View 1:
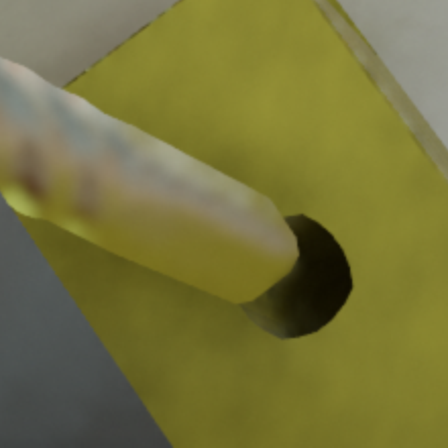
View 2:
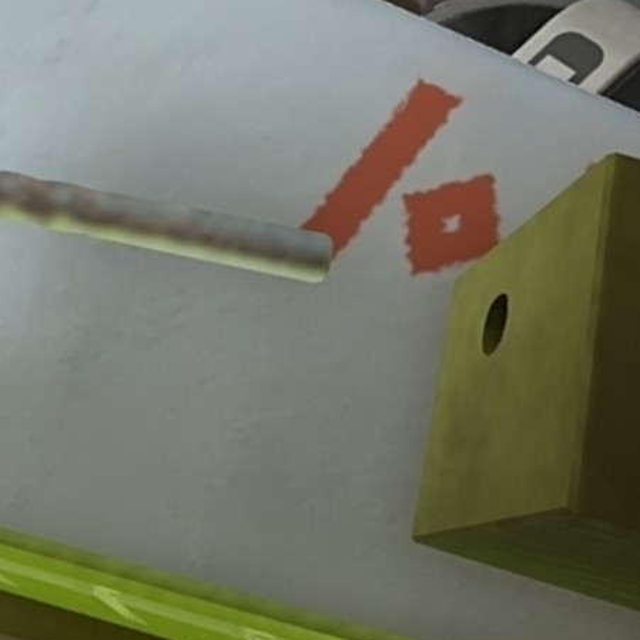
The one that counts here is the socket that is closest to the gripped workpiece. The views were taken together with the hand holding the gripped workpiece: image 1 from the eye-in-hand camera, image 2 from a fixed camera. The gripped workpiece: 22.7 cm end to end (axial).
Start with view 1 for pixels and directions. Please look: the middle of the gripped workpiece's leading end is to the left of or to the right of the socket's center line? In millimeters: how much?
Right, 2.0 mm
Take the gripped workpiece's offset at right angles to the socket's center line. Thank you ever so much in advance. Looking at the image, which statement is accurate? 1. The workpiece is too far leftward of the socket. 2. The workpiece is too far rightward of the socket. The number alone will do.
2
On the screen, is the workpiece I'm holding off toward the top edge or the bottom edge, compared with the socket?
bottom
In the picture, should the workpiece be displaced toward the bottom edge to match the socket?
No
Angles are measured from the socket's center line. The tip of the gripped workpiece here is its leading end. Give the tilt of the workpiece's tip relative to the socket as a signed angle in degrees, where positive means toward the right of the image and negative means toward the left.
+5°
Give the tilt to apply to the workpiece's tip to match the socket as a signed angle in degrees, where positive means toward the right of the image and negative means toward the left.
-5°
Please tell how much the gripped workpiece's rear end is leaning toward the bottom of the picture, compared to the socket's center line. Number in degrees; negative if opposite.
-1
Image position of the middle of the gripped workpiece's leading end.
(251, 249)
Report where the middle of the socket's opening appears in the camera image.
(292, 276)
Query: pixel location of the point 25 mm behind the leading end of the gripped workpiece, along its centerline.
(83, 169)
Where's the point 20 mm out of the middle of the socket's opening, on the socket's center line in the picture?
(215, 231)
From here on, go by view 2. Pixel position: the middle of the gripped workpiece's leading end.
(328, 260)
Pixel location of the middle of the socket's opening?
(495, 323)
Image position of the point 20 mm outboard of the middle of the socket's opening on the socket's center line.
(325, 274)
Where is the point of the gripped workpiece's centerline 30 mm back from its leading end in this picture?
(76, 208)
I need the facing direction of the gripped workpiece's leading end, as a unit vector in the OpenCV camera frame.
[0.97, 0.19, -0.12]
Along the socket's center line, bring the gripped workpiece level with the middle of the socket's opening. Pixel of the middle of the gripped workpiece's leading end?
(503, 310)
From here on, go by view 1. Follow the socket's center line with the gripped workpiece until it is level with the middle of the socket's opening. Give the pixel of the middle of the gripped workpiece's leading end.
(325, 292)
